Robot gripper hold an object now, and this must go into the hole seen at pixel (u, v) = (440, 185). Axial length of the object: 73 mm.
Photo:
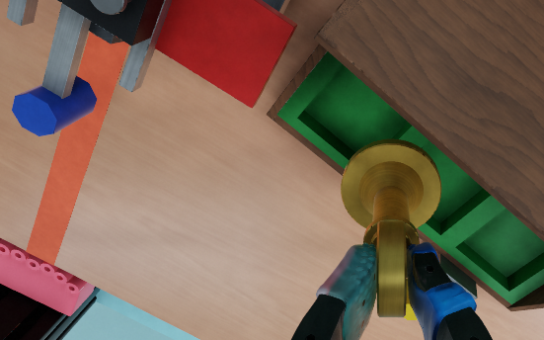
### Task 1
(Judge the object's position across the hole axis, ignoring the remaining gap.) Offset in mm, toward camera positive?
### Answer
22.5 mm
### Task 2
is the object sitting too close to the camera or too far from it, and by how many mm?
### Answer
too close to the camera, 22.5 mm
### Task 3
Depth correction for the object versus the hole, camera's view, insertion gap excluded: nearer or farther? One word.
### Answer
farther
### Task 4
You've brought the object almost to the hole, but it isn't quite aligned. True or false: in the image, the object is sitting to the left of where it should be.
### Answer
True
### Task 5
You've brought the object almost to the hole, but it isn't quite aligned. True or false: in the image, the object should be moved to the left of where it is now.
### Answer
False
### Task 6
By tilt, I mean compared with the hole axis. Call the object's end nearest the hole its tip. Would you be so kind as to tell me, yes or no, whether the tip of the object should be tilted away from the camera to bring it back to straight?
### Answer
No
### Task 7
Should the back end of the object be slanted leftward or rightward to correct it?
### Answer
It should be slanted leftward.
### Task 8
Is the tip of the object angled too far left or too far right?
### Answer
Too far left
